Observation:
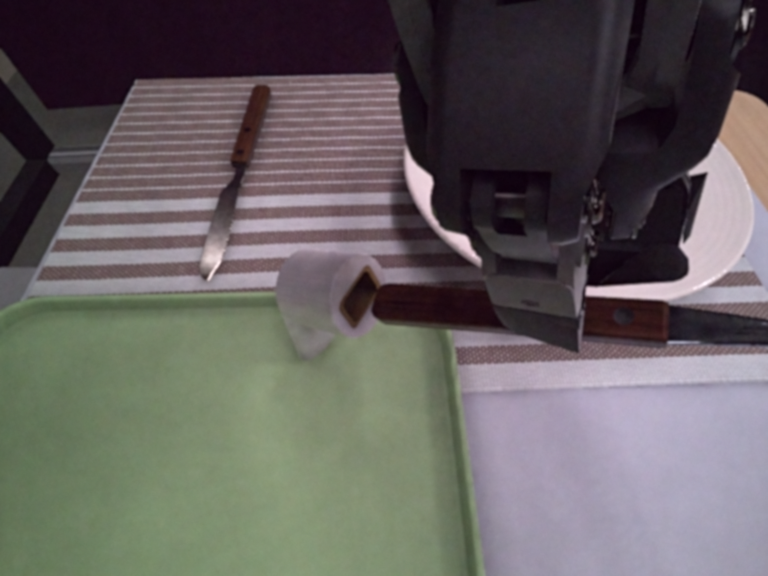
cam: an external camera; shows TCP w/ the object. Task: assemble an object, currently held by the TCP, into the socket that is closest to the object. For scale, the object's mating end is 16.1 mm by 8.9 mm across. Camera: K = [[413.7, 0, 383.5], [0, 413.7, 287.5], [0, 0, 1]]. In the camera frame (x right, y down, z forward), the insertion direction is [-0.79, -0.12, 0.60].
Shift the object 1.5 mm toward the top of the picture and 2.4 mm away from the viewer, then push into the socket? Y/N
No. That move goes the wrong way. Tilt the object's rear end 5 deg toward the bottom of the picture and 4 deg toward the viewer, pivoting on its leading end. Roll it 14 deg clockwise, as seen from its rear end. Shift the object 1.5 mm toward the top of the picture and 2.4 mm toward the viewer. Then slide it straight in.
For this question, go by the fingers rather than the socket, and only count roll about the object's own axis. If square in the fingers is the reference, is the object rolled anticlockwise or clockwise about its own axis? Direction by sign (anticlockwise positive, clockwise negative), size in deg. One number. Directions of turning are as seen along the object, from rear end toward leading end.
19
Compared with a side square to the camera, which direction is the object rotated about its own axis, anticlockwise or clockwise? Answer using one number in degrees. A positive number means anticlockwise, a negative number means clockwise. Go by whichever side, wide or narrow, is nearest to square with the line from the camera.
-23
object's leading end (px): (377, 303)
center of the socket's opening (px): (360, 296)
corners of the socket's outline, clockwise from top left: (366, 268), (378, 288), (355, 324), (341, 305)
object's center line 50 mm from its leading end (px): (496, 312)
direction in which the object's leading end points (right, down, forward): [-0.84, -0.05, 0.54]
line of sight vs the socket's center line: 51 deg
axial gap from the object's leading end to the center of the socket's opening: 7.5 mm
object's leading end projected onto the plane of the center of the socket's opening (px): (363, 300)
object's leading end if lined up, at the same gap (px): (374, 298)
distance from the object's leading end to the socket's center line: 2.9 mm
